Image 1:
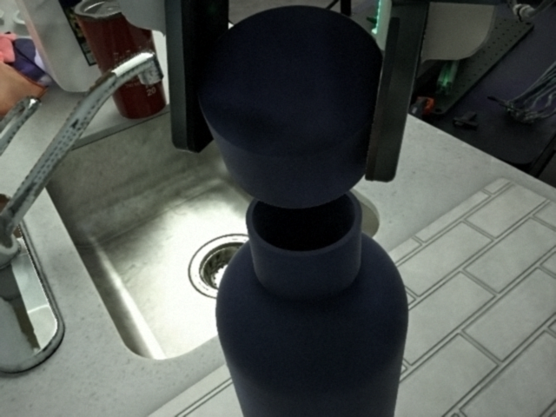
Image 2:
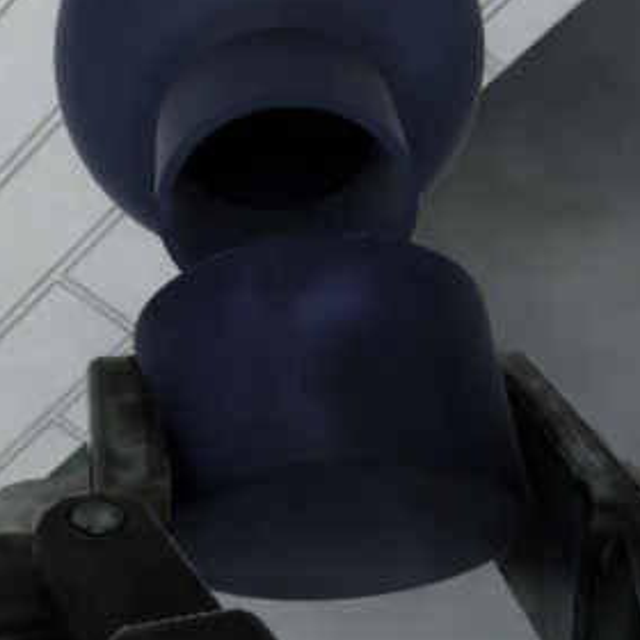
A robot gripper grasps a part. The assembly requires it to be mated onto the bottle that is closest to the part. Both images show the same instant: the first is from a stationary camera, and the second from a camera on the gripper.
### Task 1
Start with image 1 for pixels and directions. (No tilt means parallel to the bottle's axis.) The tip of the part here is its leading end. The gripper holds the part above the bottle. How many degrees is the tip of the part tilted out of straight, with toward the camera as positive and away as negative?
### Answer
-23.5°
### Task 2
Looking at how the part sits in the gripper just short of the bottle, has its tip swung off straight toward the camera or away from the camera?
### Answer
Its tip has swung 23.5° away from the camera.
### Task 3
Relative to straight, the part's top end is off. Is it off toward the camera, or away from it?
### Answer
toward
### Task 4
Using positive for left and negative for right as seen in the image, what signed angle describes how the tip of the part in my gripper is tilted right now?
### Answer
-1.8°
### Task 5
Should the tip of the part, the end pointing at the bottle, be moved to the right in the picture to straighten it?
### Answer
No
